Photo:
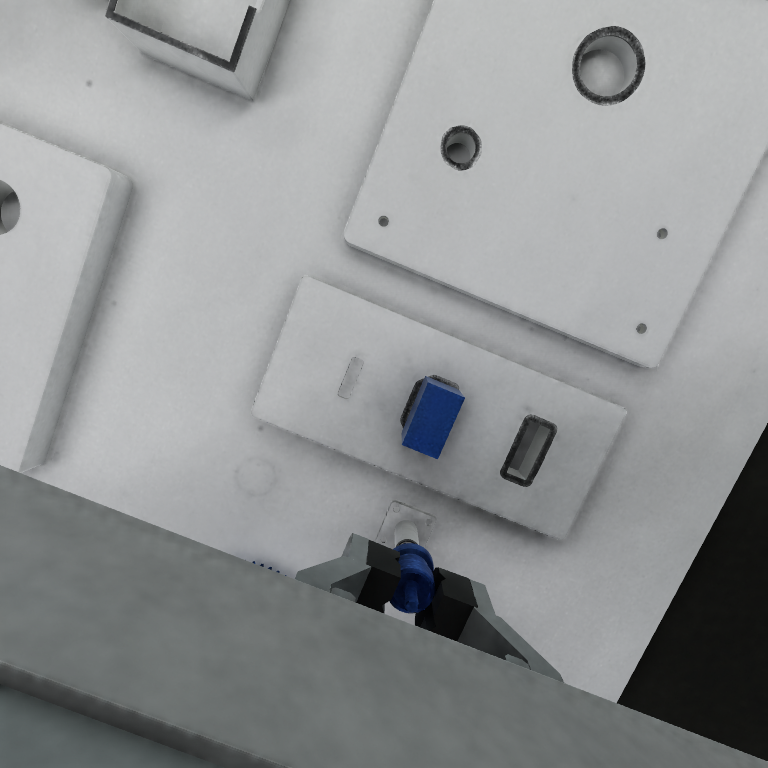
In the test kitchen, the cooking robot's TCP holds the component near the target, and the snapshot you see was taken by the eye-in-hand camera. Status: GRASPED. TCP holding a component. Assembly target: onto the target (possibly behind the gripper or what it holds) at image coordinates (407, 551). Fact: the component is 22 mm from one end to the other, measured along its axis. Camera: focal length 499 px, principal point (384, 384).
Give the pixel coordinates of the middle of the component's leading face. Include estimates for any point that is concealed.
(409, 564)

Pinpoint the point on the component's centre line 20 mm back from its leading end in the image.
(412, 602)

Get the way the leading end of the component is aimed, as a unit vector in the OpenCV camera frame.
[0.01, -0.15, 0.99]

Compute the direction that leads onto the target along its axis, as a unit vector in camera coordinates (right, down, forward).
[0.01, -0.15, 0.99]

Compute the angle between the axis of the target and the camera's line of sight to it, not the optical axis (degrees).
27°

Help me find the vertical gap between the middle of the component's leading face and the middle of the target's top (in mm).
14.5 mm

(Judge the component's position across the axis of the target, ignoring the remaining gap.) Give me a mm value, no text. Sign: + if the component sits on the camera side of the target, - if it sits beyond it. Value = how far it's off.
3.3
